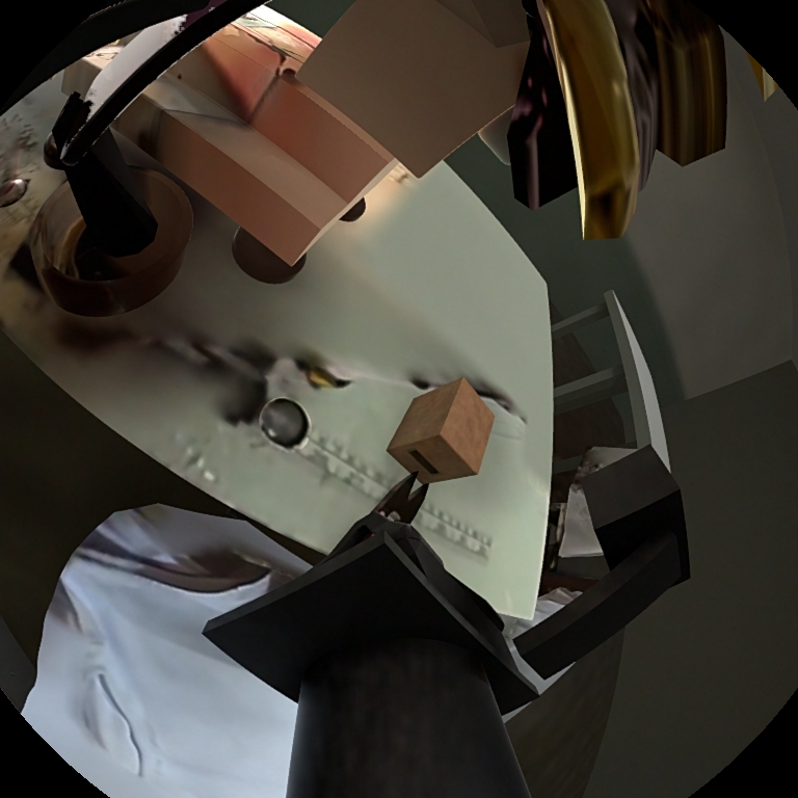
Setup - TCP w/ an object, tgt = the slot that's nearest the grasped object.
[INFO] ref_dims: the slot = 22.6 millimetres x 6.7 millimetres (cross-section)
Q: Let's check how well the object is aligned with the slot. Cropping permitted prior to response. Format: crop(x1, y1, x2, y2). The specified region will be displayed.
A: crop(350, 450, 460, 560)
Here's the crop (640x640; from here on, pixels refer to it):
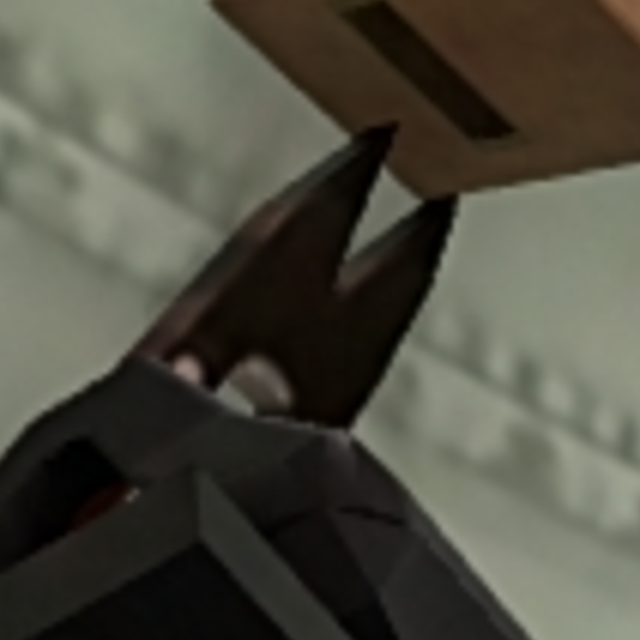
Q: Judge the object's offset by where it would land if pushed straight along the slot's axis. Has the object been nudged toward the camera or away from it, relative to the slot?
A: Away from it
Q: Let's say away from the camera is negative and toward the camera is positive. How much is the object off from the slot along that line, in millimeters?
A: -12.7 mm
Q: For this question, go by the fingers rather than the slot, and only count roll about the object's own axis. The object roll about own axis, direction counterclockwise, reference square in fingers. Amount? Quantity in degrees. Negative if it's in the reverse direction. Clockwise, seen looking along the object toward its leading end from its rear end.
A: 2
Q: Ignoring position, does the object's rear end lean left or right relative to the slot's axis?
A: left
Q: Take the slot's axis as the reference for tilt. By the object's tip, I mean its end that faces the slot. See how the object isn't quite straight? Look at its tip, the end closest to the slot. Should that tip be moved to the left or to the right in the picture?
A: Left
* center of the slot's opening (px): (430, 73)
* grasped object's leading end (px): (416, 159)
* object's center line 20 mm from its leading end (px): (317, 292)
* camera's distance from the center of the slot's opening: 20.4 cm
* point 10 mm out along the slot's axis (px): (395, 151)
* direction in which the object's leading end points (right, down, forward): [0.54, -0.55, 0.64]
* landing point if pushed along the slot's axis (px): (425, 139)
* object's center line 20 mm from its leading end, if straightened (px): (348, 313)
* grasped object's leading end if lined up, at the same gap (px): (420, 94)
